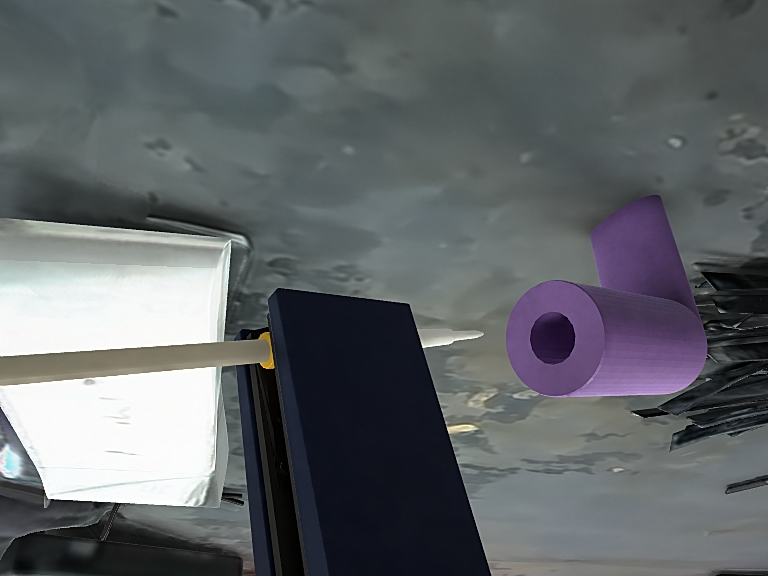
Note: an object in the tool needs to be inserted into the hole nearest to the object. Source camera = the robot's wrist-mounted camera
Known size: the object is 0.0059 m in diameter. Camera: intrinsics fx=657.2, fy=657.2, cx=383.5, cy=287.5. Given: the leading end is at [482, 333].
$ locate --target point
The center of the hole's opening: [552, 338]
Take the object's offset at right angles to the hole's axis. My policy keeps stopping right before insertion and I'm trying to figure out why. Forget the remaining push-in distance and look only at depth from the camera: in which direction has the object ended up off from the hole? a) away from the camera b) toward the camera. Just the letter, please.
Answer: a
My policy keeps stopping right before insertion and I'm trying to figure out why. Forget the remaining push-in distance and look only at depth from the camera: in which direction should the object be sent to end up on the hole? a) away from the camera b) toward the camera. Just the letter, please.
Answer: b
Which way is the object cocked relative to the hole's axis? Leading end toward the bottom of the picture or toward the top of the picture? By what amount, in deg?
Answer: Up, 6 deg
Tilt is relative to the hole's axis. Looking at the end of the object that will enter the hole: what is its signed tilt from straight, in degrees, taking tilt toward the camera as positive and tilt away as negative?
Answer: 3°
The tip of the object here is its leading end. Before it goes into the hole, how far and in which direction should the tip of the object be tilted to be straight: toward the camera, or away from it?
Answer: 3° away from the camera
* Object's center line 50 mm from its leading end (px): [275, 349]
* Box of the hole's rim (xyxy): [530, 311, 575, 364]
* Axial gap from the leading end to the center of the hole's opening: 18.3 mm
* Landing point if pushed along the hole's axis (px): [533, 337]
